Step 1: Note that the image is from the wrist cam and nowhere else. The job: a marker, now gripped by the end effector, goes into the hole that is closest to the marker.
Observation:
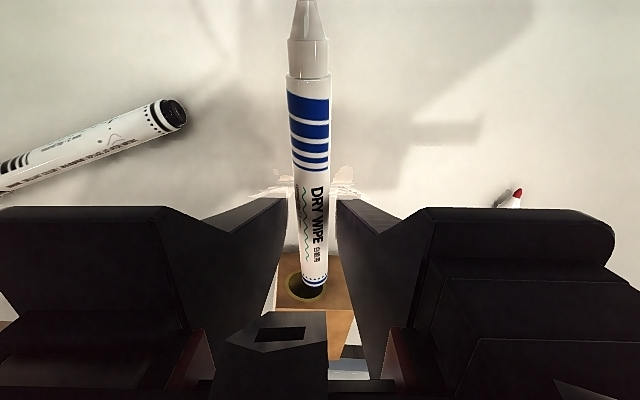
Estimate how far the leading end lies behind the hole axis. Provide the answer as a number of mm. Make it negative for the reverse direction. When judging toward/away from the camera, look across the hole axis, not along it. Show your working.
Leading end at (314, 279), hole at (305, 284)
Gap along the axis ≈ 4.5 mm
Pushed straight in, it lands at (313, 284)
Its miss has a component of 1.2 px away from the viewer
Scale that way ≈ 1.24 px/mm
Offset = 1.2 / 1.24 = 1.0 mm
Answer: 1.0
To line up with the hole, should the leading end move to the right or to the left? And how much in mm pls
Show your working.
Leading end at (314, 279), hole at (305, 284)
Gap along the axis ≈ 4.5 mm
Pushed straight in, it lands at (313, 284)
Its miss has a component of 7.7 px to the right
Scale that way ≈ 1.64 px/mm
Offset = 7.7 / 1.64 = 4.7 mm
Answer: 4.7 mm left
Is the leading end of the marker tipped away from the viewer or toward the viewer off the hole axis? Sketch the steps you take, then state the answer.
If it were straight, the marker would be seen about 46° from end-on
It's seen about 33° from end-on
Its rear end leans 46 - 33 = 13° toward the viewer, so its leading end points away from the viewer
Answer: away
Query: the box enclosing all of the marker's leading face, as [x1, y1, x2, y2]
[304, 270, 325, 289]
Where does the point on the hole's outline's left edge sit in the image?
(288, 280)
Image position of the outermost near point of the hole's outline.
(302, 298)
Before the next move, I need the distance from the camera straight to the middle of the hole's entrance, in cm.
15.5 cm
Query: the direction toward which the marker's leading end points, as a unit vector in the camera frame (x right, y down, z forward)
[0.00, 0.78, 0.63]
